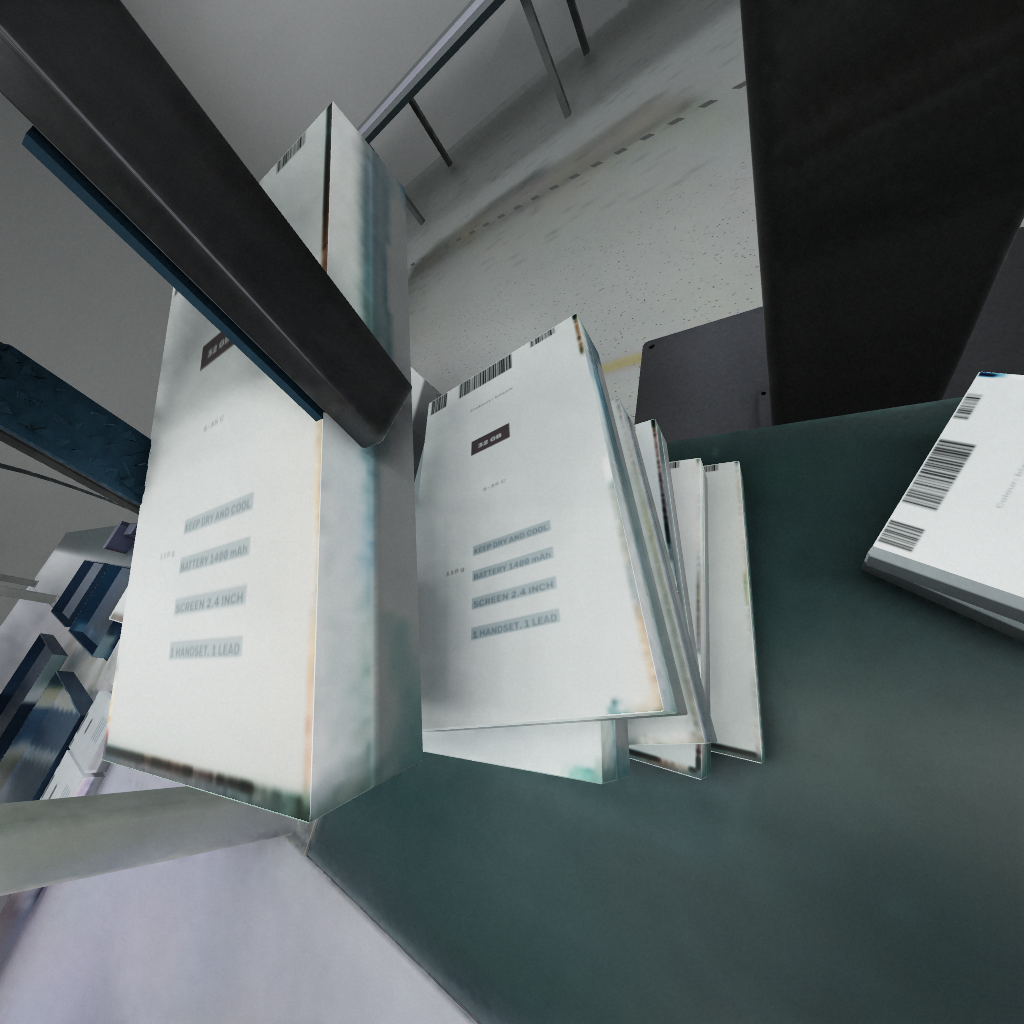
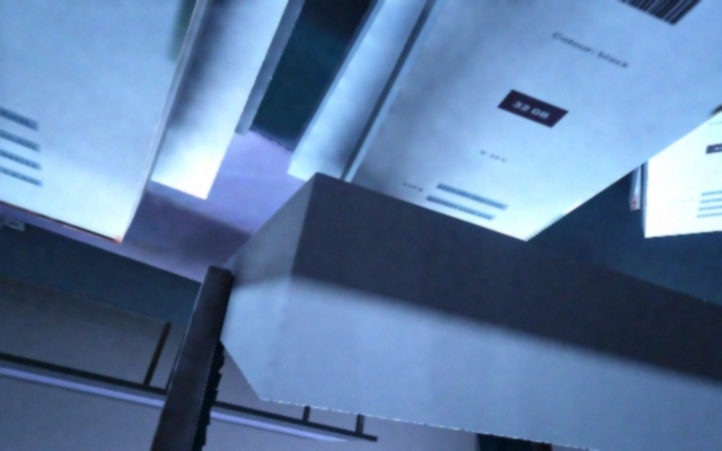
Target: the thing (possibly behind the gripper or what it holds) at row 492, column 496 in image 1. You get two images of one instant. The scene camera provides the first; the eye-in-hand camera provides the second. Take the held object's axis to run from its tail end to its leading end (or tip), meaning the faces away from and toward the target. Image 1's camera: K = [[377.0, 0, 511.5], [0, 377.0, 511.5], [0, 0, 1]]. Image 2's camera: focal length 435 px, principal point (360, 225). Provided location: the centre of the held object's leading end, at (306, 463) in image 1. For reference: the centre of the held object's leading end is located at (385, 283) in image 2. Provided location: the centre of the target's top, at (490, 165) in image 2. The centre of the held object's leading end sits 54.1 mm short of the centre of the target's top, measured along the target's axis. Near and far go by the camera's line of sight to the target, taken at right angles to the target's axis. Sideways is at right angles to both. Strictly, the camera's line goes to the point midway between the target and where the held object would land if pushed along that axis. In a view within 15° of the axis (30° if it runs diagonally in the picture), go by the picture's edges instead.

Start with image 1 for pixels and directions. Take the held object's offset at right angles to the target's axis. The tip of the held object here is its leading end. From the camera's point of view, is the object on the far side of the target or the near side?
The far side
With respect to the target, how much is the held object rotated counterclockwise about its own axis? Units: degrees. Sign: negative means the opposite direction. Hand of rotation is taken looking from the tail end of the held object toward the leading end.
-6.5
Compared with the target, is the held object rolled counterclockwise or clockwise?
clockwise
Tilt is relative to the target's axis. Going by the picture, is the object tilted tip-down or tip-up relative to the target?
tip-up
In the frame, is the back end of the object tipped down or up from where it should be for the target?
down
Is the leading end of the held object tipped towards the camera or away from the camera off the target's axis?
away
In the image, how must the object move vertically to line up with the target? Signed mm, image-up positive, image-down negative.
+26.9 mm
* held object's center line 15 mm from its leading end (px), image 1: (253, 448)
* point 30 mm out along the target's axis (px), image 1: (442, 449)
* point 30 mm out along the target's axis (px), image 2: (491, 235)
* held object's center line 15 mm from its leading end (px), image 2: (375, 333)
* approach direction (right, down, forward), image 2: [0.14, -0.85, 0.50]
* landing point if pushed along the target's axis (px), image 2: (402, 147)
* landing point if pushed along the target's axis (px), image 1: (431, 531)
